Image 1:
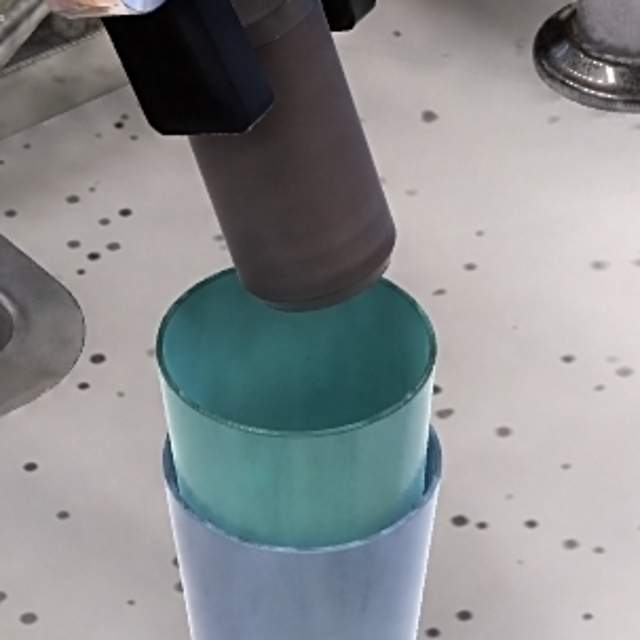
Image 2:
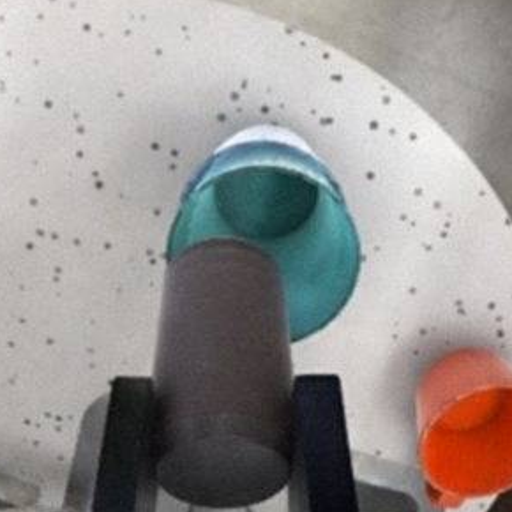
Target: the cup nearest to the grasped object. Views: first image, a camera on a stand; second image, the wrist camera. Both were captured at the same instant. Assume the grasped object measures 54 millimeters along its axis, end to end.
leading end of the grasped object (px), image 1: (323, 272)
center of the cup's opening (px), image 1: (296, 345)
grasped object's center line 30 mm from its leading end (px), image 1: (272, 122)
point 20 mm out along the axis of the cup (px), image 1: (296, 251)
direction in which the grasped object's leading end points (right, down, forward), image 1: [0.27, 0.80, 0.54]
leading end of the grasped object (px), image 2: (223, 276)
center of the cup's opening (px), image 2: (263, 260)
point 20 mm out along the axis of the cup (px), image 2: (261, 294)
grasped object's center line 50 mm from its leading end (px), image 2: (222, 458)
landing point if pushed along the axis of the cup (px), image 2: (225, 261)
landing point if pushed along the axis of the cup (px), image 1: (323, 316)
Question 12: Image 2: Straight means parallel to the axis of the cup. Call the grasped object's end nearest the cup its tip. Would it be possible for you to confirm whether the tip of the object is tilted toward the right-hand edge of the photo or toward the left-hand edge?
It is tilted toward the left-hand edge.
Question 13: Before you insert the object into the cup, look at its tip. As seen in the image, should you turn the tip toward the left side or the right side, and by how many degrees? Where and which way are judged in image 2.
The right side, 6 degrees
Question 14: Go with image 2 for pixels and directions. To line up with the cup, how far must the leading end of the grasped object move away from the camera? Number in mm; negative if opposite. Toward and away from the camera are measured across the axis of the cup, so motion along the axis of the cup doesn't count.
-1
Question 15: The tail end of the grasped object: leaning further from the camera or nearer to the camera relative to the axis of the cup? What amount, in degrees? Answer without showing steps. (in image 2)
further, 17°
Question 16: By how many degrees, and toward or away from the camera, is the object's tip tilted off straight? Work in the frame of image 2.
17 degrees, toward the camera.
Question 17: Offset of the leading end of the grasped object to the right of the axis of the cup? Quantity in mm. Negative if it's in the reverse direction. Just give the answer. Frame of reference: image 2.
-9
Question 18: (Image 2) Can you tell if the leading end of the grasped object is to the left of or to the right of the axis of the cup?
left
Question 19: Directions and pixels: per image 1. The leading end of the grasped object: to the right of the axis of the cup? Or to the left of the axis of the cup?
right
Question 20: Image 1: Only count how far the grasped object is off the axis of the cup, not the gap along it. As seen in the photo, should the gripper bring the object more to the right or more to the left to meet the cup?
It should bring it more to the left.
